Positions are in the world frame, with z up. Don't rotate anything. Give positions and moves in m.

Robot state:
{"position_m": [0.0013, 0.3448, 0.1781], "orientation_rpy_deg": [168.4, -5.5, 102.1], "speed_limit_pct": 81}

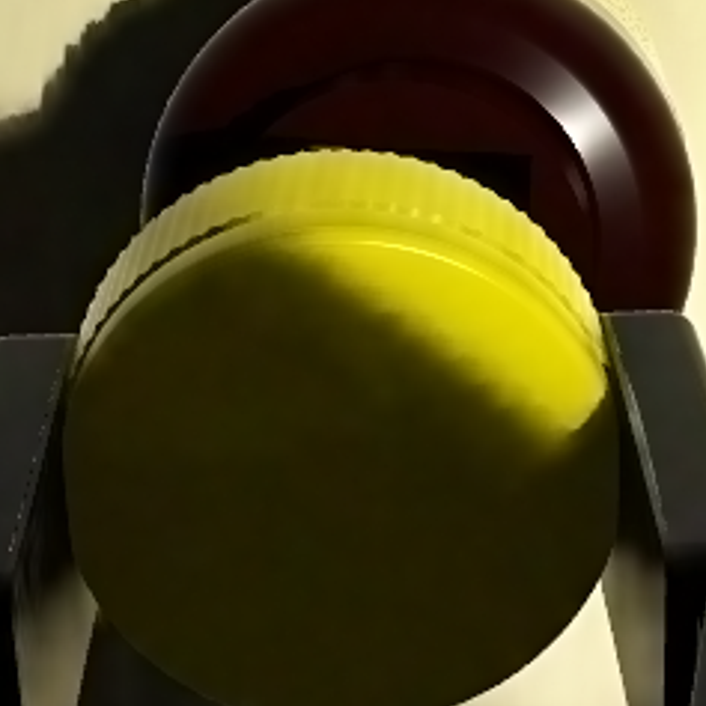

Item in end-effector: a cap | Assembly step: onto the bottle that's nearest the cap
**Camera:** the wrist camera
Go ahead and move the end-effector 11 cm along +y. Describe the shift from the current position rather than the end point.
[0.0000, 0.1100, 0.0000]
